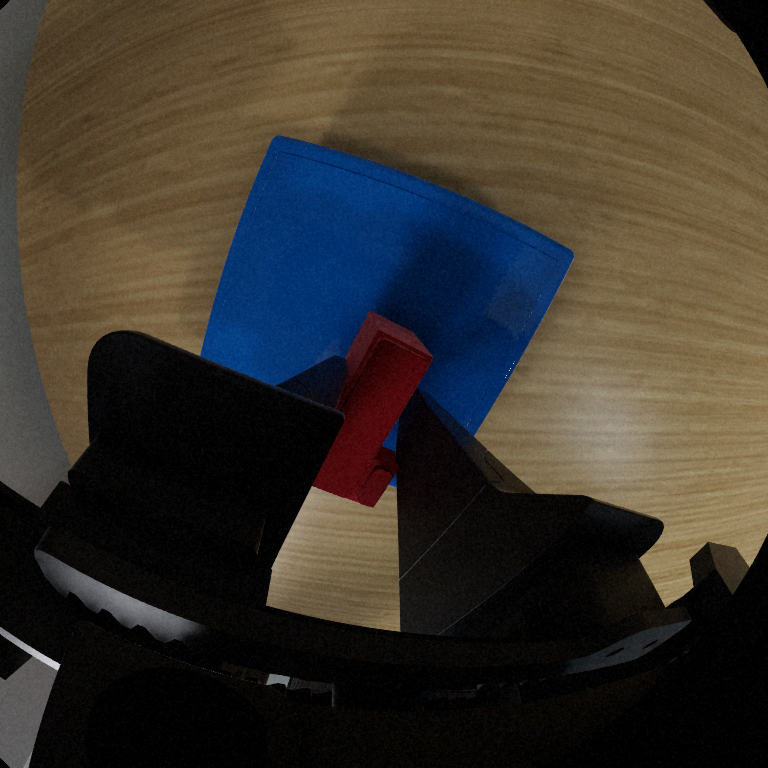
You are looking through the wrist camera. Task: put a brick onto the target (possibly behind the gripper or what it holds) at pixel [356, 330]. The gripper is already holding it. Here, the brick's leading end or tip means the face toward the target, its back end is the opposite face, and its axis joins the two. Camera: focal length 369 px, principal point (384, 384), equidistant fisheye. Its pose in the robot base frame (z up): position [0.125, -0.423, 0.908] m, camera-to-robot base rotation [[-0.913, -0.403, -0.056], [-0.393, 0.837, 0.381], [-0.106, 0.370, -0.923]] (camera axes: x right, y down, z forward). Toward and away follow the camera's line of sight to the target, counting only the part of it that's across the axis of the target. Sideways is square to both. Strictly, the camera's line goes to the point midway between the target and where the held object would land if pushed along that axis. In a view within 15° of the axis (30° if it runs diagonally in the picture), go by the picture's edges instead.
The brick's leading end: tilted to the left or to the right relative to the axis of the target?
Left

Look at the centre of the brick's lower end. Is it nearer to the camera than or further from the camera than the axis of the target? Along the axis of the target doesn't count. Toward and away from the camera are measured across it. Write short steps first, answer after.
Leading end at (357, 384), target at (356, 330)
Gap along the axis ≈ 5.3 mm
Pushed straight on, it lands at (360, 378)
Its miss has a component of 40.0 px further from the camera
Scale that way ≈ 2.79 px/mm
Offset = 40.0 / 2.79 = 14.3 mm
So: Further

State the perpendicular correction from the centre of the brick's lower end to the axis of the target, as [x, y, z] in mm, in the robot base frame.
[7.6, -15.3, 0.0]

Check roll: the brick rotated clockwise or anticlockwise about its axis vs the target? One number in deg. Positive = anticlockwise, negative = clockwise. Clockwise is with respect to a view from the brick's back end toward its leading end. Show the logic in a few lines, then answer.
Across its leading end, its midline runs from (336, 374) to (378, 394)
Matched to the target, that would run from (335, 376) to (379, 392)
So it's rolled about 5° clockwise
So: -5

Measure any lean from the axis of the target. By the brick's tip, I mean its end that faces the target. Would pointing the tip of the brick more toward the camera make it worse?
No

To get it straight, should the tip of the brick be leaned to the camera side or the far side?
Lean it 7° to the camera side.

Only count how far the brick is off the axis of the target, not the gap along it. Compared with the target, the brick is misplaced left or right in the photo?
Right

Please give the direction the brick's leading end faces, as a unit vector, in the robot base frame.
[0.19, 0.10, -0.98]

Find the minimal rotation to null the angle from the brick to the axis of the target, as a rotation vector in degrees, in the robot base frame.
[-6, 11, 0]
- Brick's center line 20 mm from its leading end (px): (360, 409)
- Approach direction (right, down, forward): [0.11, -0.37, 0.92]
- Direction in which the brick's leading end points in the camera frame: [-0.11, -0.35, 0.93]
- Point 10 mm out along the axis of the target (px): (350, 338)
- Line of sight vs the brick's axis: 21°
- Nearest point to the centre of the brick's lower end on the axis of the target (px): (353, 334)
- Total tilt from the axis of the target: 12°
